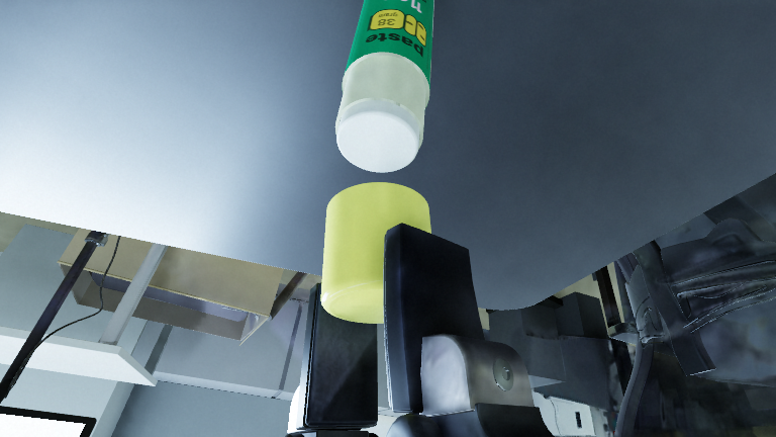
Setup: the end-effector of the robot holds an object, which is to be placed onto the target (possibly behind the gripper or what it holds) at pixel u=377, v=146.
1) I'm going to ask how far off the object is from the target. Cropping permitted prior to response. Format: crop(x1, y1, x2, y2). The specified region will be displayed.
crop(220, 0, 570, 350)
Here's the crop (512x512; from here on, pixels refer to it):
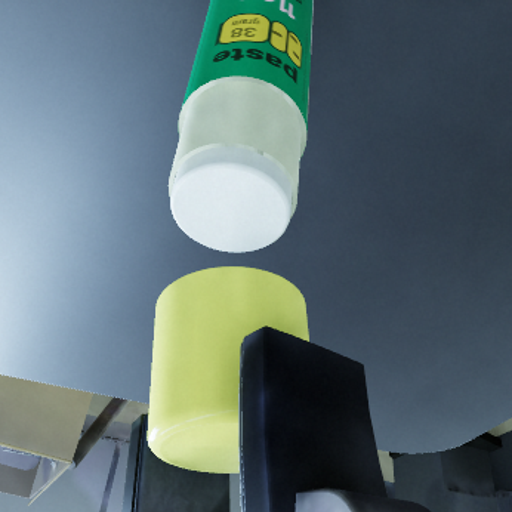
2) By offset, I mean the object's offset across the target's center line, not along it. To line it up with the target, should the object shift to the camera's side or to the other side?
the camera's side
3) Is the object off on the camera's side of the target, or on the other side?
the other side
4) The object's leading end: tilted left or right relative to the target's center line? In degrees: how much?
7° left
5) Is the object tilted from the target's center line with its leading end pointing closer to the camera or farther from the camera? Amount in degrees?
0°
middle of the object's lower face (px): [231, 312]
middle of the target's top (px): [229, 213]
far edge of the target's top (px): [224, 253]
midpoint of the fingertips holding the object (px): [233, 389]
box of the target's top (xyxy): [169, 165, 290, 253]
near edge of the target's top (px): [236, 165]
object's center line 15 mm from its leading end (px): [232, 377]
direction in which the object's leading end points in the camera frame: [-0.03, -0.84, 0.54]
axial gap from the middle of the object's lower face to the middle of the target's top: 16 mm
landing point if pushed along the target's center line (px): [238, 255]
